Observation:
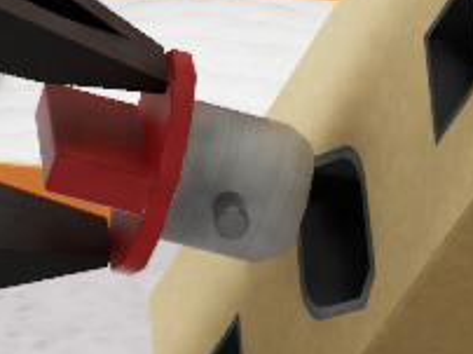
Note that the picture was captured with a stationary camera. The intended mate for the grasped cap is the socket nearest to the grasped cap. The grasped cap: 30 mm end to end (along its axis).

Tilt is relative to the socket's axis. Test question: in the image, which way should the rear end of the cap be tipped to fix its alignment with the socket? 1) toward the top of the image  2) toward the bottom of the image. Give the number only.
2

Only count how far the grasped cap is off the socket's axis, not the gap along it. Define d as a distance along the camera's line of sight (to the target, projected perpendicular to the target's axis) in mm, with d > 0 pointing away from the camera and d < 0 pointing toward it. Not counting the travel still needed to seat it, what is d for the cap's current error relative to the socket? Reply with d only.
-3.5

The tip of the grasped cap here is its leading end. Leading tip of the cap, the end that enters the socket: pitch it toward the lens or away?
Away

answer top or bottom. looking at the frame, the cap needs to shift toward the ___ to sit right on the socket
bottom
